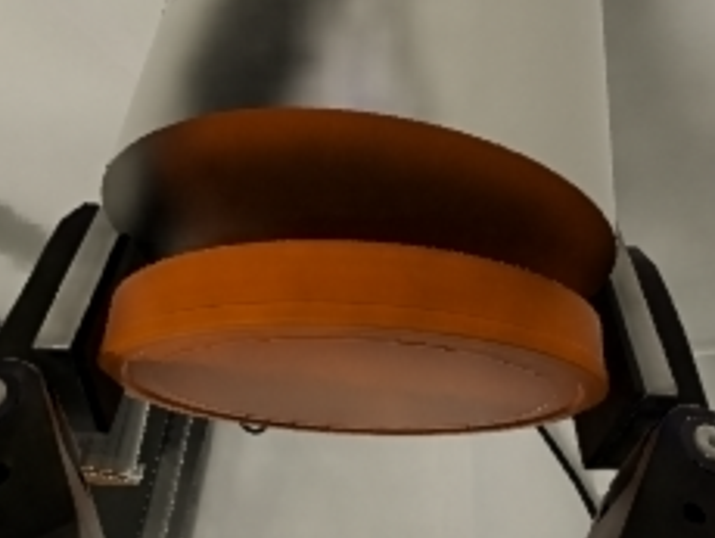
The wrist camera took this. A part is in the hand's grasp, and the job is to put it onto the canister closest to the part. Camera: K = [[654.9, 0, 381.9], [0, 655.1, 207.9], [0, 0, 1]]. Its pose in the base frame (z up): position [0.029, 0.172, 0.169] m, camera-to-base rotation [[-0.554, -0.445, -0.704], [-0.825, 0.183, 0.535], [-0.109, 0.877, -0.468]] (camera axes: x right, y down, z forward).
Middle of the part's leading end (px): [357, 337]
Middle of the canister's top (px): [356, 257]
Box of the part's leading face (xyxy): [113, 239, 600, 388]
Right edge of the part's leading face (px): [584, 350]
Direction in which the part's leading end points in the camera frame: [0.04, -0.89, 0.46]
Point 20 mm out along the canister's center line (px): [337, 395]
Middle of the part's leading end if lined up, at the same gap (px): [350, 302]
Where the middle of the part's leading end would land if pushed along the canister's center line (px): [362, 297]
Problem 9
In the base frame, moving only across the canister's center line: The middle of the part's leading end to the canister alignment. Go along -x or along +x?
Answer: +x
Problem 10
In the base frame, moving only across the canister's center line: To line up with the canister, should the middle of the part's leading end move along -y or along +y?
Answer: -y
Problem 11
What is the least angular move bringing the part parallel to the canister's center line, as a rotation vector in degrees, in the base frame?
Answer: [-3, 3, 0]
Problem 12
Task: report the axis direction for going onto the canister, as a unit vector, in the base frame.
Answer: [0.00, 0.00, -1.00]
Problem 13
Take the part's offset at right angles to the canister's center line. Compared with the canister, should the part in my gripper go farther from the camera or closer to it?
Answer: It should go closer to the camera.
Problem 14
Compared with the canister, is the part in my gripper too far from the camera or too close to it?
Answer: It's too far from the camera.
